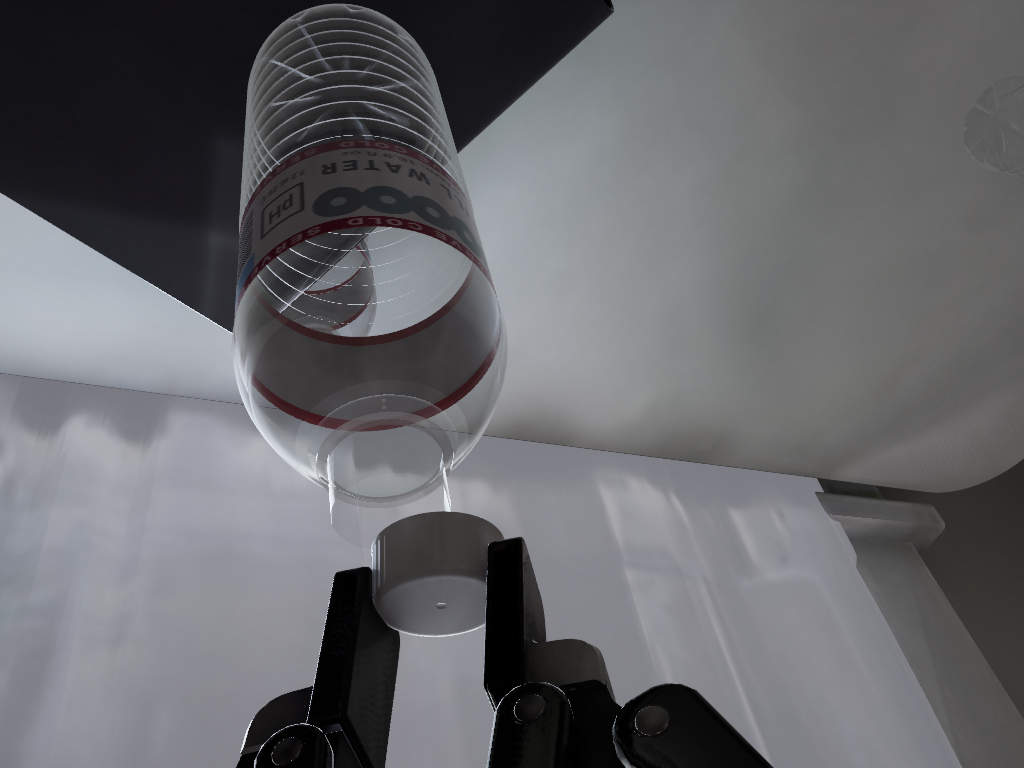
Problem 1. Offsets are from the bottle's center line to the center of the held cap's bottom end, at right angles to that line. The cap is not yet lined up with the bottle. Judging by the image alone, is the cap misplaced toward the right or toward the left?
Toward the right

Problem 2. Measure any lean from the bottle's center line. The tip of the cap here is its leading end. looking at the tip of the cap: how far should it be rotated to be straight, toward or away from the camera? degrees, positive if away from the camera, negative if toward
+5°

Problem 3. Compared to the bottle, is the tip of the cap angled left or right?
Right.

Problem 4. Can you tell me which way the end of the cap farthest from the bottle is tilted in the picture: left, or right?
Left

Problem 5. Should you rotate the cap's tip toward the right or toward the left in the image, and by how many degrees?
Toward the left, 5°

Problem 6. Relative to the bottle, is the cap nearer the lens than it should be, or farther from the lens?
Farther

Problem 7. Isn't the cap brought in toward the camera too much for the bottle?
No

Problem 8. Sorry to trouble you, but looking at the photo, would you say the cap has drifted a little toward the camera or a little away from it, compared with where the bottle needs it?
away
